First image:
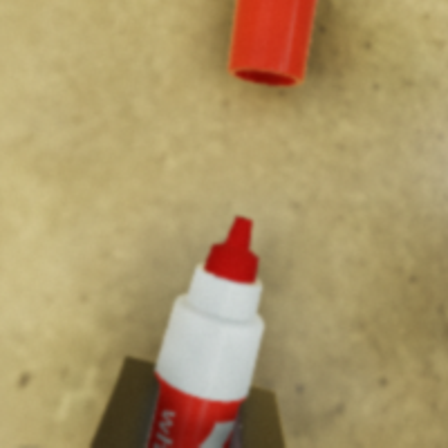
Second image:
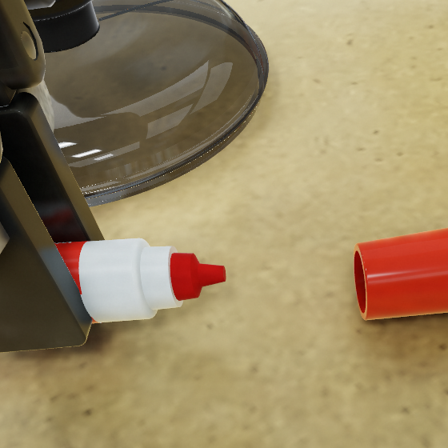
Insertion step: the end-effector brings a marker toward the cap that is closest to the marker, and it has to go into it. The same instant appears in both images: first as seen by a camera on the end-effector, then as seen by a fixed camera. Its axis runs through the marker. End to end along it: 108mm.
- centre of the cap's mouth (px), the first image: [265, 77]
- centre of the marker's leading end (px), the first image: [244, 218]
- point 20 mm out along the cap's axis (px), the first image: [251, 174]
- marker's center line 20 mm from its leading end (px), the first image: [214, 333]
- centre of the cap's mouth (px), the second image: [359, 282]
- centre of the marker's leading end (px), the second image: [224, 273]
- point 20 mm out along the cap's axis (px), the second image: [267, 294]
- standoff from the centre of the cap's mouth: 28 mm
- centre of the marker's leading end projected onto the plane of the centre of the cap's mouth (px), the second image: [359, 255]
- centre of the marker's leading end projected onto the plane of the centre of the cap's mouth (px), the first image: [265, 71]
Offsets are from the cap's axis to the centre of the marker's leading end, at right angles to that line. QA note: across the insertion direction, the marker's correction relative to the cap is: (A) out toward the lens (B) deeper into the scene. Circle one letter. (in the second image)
B
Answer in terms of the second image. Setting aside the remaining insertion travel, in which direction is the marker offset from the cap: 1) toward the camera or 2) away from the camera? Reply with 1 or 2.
1
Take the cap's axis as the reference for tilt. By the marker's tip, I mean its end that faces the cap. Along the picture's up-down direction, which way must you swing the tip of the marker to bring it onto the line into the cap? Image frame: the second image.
Upward
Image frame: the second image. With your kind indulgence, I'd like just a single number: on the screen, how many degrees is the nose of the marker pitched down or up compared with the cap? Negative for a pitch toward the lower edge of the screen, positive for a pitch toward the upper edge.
-3°
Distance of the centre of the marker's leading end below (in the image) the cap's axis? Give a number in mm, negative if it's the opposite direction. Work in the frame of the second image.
-5
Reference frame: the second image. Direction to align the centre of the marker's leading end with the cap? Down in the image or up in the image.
down
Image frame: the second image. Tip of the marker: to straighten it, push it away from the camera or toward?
Away
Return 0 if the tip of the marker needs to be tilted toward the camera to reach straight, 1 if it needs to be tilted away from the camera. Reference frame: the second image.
1
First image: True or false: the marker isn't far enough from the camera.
True
